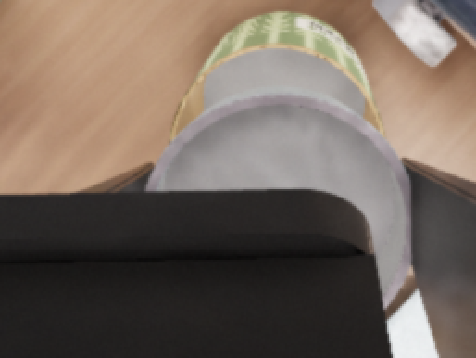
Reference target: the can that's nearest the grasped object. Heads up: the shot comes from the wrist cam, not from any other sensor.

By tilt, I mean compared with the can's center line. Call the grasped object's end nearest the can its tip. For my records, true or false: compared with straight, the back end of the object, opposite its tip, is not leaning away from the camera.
False

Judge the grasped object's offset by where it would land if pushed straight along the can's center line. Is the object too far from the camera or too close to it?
Too far from the camera, by 1.4 mm.

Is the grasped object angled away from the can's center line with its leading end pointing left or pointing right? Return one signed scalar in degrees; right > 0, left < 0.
-4

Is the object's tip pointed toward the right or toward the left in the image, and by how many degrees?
Toward the left, 4°

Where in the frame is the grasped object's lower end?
(278, 200)

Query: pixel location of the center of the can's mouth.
(277, 153)

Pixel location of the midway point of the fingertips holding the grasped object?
(273, 174)

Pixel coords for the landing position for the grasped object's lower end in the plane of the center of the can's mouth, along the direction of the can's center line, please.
(281, 158)
